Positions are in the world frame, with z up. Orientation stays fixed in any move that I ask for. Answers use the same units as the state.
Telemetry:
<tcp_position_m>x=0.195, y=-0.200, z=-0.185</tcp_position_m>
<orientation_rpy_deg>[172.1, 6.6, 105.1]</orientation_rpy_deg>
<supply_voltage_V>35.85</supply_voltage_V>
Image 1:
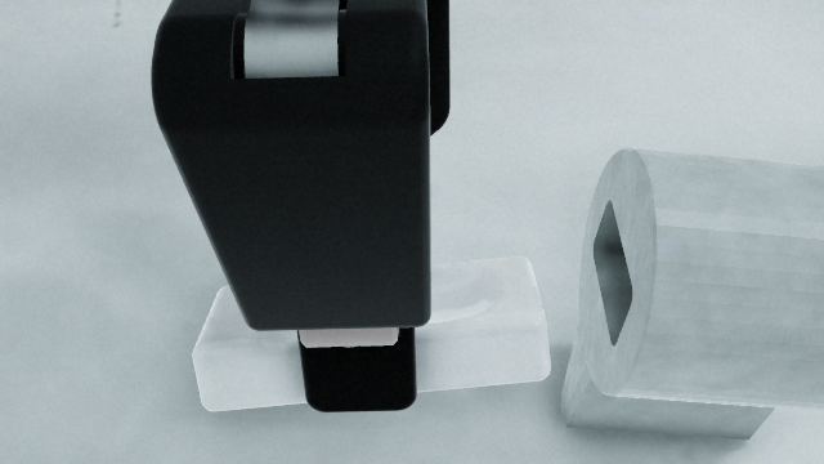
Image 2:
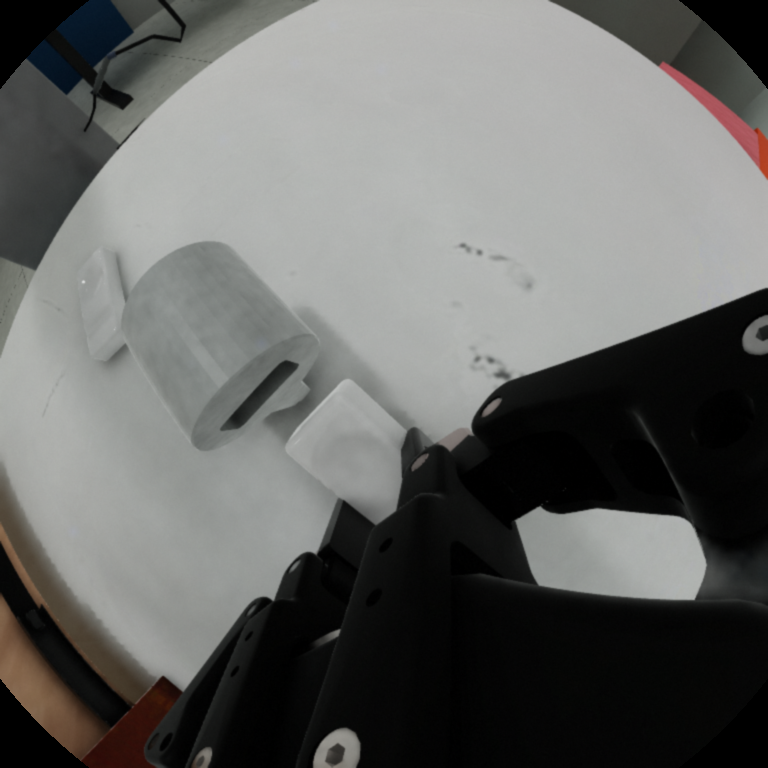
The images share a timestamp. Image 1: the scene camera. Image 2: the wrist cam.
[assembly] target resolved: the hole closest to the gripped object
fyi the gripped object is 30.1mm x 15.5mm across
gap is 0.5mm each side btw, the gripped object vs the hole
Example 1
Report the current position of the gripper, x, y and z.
x=0.195, y=-0.200, z=-0.185

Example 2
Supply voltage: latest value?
35.85 V

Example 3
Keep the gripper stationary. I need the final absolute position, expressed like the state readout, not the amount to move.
x=0.195, y=-0.200, z=-0.185
